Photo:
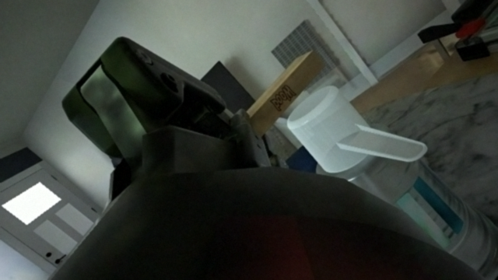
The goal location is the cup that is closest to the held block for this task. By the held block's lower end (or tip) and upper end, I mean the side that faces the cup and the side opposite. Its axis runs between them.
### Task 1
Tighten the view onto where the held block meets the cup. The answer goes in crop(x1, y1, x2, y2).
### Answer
crop(200, 30, 350, 180)
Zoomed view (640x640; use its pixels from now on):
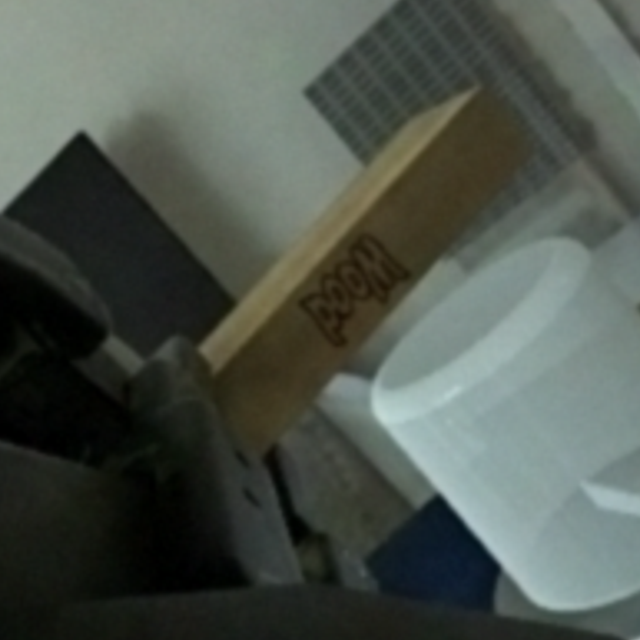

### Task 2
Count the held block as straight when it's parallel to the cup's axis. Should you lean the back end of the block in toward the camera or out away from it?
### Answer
away

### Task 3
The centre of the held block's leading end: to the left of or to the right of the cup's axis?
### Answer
Left

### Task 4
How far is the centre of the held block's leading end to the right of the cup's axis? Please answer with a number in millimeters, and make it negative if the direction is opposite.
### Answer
-12.4

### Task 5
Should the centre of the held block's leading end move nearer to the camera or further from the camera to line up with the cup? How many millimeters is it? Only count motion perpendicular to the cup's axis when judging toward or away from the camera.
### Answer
Hard to tell from this view: probably between 1.0 mm nearer and 9.0 mm further. I'd look again from closer, or from another side.

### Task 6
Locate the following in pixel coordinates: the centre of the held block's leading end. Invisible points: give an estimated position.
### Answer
(361, 313)

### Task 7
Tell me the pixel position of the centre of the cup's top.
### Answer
(462, 316)

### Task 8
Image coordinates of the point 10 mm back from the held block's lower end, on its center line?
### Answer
(323, 270)

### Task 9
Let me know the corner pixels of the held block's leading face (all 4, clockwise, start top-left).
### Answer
(456, 179), (538, 149), (245, 479), (194, 470)

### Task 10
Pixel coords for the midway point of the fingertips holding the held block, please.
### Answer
(191, 437)

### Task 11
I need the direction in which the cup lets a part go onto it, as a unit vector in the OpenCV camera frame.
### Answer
[0.67, 0.71, 0.20]

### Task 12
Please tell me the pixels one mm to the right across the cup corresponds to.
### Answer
6.1

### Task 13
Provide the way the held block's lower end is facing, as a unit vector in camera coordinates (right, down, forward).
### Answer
[0.68, 0.68, 0.28]

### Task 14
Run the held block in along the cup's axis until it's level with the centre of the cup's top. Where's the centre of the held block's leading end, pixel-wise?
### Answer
(407, 366)
